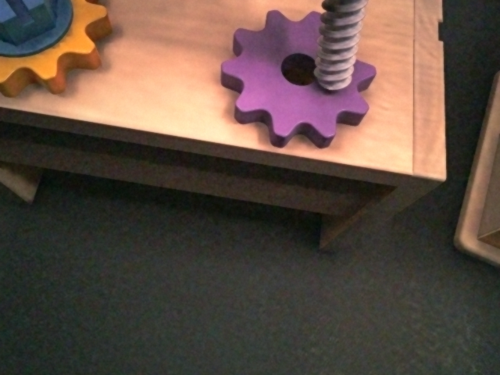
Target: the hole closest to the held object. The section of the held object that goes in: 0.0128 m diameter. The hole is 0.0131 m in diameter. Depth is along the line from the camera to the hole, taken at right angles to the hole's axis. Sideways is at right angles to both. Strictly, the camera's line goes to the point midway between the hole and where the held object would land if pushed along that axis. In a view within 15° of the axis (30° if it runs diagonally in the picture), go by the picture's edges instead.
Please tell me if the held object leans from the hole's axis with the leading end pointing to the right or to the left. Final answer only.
right

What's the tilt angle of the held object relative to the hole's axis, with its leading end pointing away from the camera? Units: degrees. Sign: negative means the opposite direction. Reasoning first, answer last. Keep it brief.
Leading end at (334, 79)
20 mm back along its center line: (343, 26)
If it were straight, that would be at (352, 39)
The difference has a component of 10.6 px further from the camera
At about 2.67 px/mm, that's 10.6 / 2.67 = 4.0 mm
Its upper end leans asin(4.0 / 20) = 12° that way, so its leading end points nearer to the camera
Answer: -12
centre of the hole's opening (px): (300, 69)
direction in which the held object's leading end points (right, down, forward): [0.03, 0.57, 0.82]
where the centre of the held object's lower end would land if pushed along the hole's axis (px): (332, 83)
